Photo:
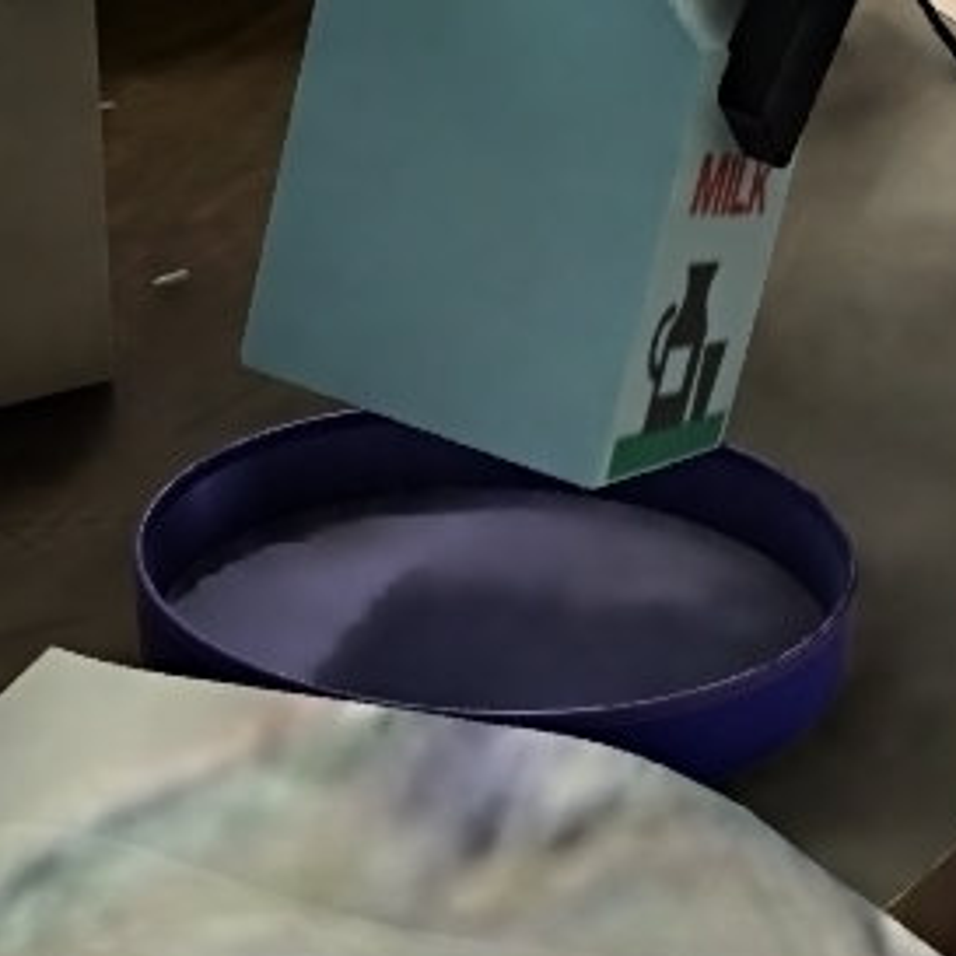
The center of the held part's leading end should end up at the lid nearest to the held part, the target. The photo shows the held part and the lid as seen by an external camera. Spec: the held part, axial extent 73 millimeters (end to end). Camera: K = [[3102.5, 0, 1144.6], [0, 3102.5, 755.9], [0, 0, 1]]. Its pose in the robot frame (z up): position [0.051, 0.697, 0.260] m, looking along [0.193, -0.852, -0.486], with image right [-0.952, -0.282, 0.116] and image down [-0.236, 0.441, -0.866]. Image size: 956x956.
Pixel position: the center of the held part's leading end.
(491, 409)

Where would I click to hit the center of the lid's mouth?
(503, 542)

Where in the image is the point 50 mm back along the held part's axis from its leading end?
(592, 36)

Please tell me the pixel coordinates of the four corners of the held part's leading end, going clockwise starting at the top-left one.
(235, 364), (398, 335), (720, 450), (597, 494)

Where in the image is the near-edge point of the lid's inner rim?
(501, 710)

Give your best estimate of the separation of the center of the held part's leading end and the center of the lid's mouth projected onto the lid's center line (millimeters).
17.3 mm

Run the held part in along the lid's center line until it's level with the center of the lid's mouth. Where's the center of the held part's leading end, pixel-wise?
(489, 528)

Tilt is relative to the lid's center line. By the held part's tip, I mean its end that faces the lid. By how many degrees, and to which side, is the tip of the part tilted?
14° to the left

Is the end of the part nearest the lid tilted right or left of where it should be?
left

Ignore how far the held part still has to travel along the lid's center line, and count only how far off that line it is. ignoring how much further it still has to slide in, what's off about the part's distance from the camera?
it's too far

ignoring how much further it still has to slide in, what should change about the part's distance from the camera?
make it closer

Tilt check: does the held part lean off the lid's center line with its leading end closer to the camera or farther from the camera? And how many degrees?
Closer, 12°

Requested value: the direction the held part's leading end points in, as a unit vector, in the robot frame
[0.12, 0.28, -0.95]

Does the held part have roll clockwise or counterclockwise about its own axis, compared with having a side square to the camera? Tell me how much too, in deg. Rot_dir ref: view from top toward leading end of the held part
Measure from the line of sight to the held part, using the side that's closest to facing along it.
Clockwise, 19°

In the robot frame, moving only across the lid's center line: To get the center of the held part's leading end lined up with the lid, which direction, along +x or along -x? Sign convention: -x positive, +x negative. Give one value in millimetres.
+3.5

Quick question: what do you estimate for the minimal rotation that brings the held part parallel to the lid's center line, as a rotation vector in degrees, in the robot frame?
[-16, 7, 0]
